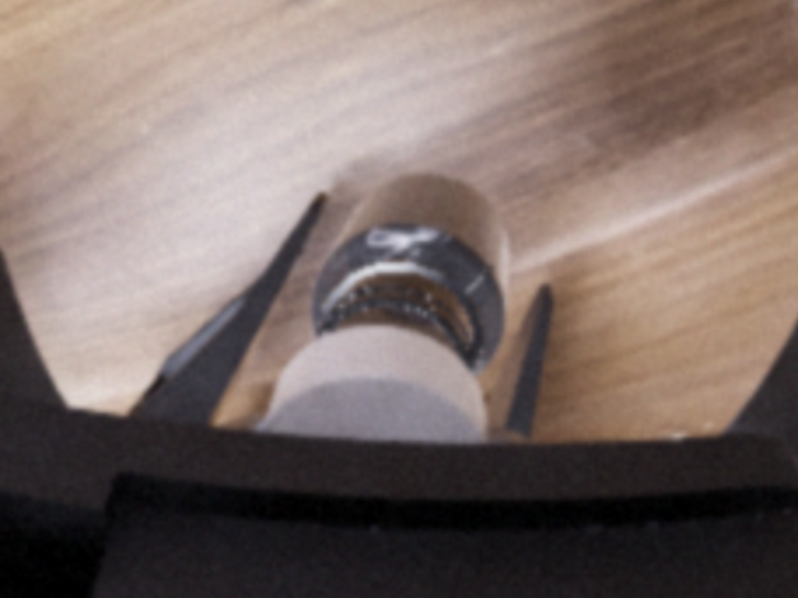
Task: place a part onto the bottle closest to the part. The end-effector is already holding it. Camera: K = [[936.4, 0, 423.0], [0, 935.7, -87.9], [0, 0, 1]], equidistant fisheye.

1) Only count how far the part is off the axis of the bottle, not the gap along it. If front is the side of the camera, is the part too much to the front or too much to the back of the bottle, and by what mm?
Too much to the front, 6.2 mm.

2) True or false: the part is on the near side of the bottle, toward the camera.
True

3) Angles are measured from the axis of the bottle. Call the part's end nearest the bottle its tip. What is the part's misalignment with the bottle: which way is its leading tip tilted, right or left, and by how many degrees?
Left, 5 degrees

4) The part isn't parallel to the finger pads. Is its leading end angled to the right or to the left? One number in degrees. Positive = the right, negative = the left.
+3

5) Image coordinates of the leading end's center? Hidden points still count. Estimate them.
(378, 416)

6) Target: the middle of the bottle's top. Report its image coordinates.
(389, 370)

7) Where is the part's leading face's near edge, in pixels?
(405, 328)

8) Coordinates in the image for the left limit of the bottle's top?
(312, 346)

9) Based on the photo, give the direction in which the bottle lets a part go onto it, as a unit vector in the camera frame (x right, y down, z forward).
[0.10, 0.02, 0.99]

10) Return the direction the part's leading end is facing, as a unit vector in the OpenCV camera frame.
[0.01, 0.00, 1.00]

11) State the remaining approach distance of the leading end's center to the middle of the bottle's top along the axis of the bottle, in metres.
0.0301 m

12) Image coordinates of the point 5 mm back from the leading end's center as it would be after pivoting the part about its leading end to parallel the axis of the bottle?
(374, 430)

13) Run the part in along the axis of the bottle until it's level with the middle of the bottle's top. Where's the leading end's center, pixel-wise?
(399, 346)

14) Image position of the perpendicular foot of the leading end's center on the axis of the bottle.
(366, 443)
